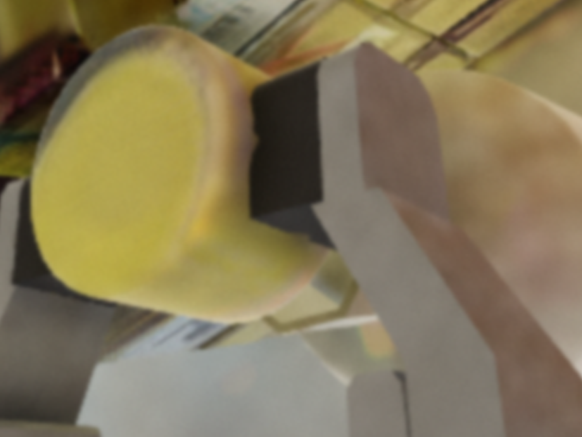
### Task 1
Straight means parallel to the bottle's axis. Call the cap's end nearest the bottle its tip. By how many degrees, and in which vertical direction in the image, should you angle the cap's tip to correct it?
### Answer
10° up
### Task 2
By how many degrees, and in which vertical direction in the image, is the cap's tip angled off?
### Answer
10° down
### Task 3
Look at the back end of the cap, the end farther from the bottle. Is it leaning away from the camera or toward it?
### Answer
Away
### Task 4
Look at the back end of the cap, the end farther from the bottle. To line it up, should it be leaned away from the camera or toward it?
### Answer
Toward it
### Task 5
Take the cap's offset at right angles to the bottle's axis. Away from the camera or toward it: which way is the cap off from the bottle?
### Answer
away
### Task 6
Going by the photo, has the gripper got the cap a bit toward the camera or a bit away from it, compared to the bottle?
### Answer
A bit away from the camera, 3 mm.
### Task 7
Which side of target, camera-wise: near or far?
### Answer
Far.
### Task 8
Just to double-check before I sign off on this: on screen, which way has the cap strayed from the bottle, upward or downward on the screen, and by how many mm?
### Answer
Upward, 4 mm
